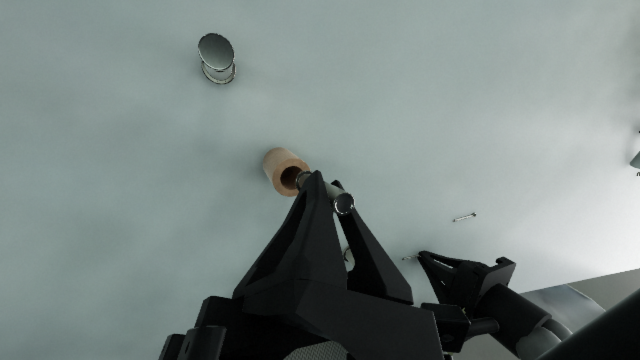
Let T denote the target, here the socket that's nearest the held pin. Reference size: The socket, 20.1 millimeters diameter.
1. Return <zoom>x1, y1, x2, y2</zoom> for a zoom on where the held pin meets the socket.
<zoom>240, 140, 340, 240</zoom>
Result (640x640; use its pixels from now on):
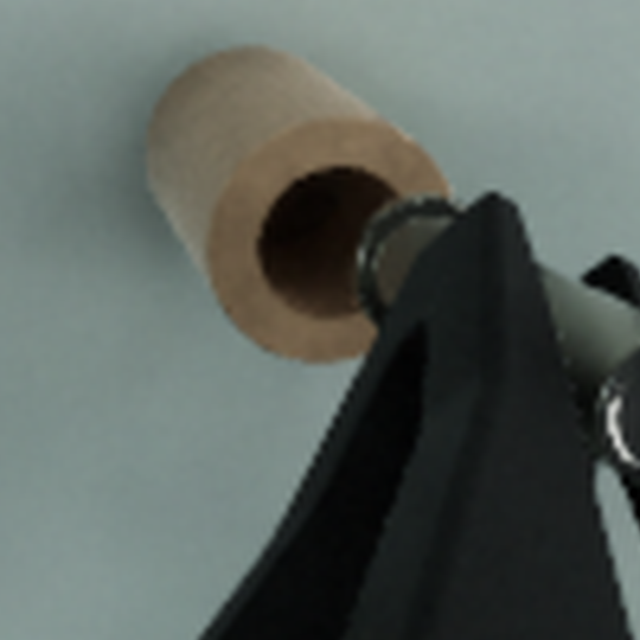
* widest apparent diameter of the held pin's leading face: 150 px
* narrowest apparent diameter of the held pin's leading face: 139 px
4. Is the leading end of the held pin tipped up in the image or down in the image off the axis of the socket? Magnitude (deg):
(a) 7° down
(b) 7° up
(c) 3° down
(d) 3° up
a
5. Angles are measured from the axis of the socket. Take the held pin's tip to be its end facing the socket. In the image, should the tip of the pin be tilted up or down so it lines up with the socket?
up
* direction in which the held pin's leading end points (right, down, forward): [-0.38, -0.18, 0.91]
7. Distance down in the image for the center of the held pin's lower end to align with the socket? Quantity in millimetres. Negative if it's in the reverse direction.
0.3
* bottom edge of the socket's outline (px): x=340, y=318
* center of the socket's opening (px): x=336, y=243
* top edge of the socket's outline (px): x=333, y=166
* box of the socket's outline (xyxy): [258, 167, 412, 318]
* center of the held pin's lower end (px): x=420, y=266
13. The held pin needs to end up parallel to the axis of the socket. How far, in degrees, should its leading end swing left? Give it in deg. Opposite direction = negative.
0
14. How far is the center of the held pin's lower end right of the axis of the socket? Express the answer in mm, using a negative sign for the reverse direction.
6.8
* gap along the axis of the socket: 12.8 mm
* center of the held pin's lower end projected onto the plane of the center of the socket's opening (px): x=388, y=235
